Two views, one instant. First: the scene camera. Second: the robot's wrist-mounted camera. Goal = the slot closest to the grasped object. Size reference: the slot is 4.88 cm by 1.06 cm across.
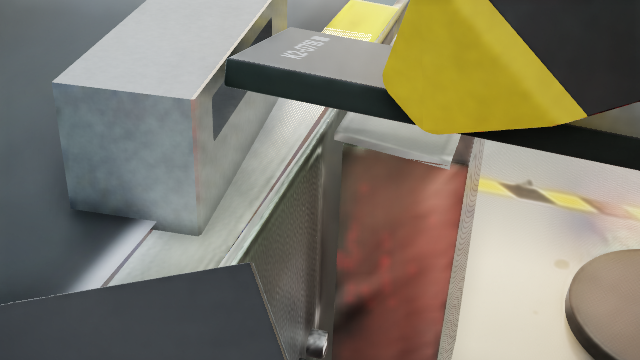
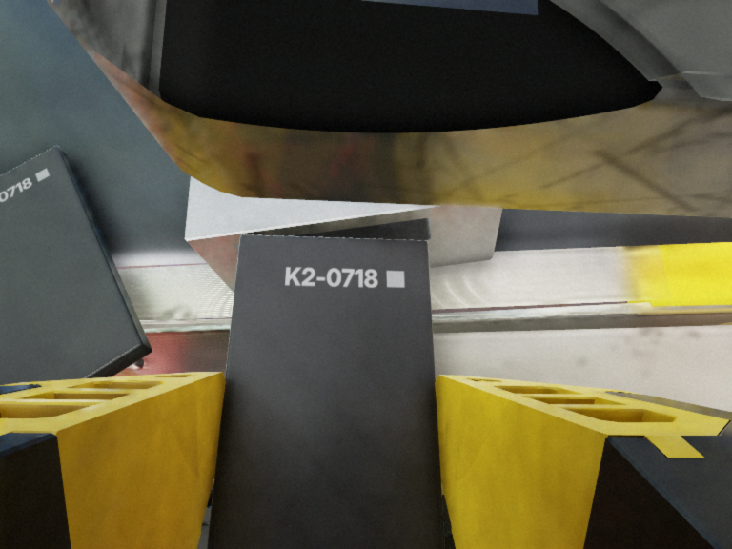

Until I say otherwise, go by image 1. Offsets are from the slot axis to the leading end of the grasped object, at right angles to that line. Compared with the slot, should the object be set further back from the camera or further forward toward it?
Further back

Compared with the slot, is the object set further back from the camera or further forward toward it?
Further forward

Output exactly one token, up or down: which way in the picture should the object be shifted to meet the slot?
down

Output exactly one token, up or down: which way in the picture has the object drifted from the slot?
up

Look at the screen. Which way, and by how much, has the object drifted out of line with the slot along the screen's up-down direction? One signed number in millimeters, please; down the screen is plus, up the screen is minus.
-5 mm

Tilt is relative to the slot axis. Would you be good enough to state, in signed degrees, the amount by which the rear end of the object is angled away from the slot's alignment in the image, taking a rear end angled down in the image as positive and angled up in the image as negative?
+4.3°

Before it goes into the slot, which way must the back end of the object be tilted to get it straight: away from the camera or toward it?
The back end must be tilted 3.1° away from the camera.
